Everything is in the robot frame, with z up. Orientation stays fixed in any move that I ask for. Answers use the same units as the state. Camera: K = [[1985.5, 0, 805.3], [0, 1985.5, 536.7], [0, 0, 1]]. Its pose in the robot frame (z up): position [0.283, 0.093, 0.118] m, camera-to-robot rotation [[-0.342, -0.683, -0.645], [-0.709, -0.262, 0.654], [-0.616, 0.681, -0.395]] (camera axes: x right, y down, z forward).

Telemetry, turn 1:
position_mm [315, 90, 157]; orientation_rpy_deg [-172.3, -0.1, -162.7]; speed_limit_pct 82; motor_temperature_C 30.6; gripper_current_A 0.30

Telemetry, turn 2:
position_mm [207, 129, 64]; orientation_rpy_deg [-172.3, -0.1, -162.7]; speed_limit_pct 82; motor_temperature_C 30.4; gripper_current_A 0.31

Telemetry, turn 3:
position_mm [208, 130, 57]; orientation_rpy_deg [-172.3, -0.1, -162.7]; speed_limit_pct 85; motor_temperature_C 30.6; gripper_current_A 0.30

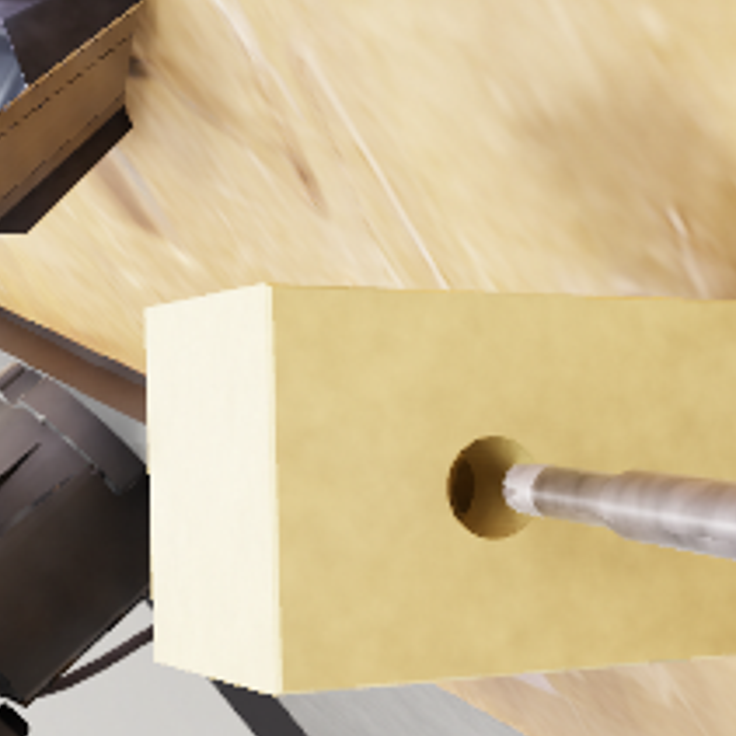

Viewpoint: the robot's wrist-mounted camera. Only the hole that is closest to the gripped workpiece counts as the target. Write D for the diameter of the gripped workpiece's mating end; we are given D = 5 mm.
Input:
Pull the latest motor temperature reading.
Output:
30.6 C
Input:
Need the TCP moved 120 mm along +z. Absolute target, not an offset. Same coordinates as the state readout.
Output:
[208, 130, 177]
